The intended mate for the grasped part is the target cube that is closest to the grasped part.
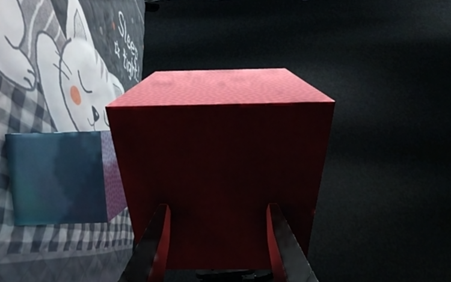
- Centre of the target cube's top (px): [121, 171]
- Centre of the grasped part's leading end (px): [148, 159]
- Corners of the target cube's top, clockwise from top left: [100, 130], [131, 130], [135, 200], [107, 223]
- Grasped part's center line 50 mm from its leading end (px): [221, 158]
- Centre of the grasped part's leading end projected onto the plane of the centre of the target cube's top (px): [112, 160]

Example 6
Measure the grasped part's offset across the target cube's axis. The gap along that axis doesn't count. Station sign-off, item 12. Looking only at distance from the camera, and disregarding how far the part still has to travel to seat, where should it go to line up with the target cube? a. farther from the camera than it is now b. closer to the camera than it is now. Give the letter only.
a

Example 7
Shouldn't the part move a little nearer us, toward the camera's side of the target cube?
No

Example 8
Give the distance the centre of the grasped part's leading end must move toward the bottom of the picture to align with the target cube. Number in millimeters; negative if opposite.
7.6

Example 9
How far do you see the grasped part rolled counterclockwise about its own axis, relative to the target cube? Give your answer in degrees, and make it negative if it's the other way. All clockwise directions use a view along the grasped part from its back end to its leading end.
20

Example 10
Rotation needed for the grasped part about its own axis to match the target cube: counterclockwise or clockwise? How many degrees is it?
Clockwise, 20°

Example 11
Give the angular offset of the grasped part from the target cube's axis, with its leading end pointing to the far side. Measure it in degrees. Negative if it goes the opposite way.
1
